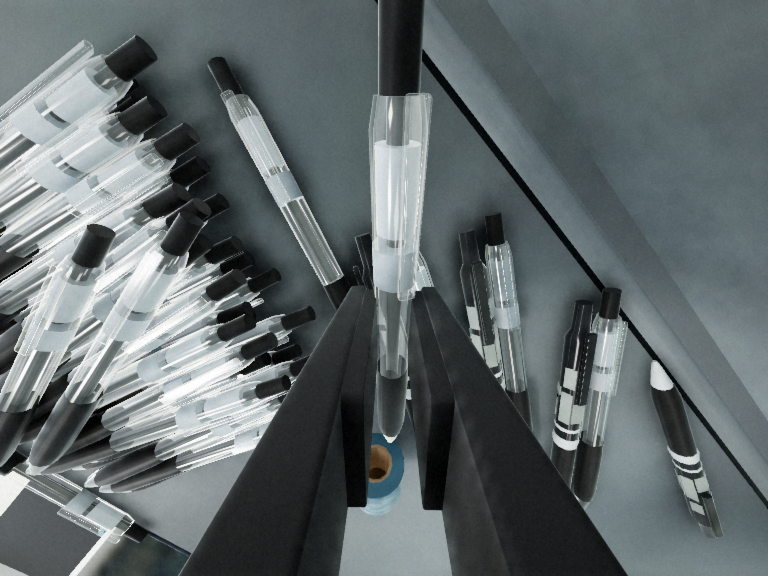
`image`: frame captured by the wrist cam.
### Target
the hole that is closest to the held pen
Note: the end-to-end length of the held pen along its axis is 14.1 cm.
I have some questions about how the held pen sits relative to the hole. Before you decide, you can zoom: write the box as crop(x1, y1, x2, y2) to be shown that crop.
crop(330, 400, 440, 510)
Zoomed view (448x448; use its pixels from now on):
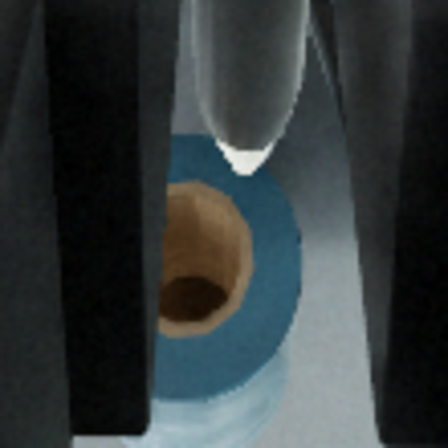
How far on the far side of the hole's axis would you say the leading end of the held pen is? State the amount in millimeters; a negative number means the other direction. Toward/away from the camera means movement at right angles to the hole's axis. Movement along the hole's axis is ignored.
8.4
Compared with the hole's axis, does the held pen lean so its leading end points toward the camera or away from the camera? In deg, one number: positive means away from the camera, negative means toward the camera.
-2
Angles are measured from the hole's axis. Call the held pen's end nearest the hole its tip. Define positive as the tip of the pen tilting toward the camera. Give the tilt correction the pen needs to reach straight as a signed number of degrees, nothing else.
-2
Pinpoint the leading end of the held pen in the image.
(245, 164)
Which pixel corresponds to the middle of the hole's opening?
(185, 255)
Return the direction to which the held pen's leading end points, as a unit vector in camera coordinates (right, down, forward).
[0.00, 0.78, 0.62]
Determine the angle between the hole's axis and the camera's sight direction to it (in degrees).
16
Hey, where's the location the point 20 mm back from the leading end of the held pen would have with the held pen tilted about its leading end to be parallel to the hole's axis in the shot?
(247, 87)
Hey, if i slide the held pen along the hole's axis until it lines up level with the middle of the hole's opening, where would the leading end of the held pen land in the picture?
(245, 170)
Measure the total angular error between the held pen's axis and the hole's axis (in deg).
2
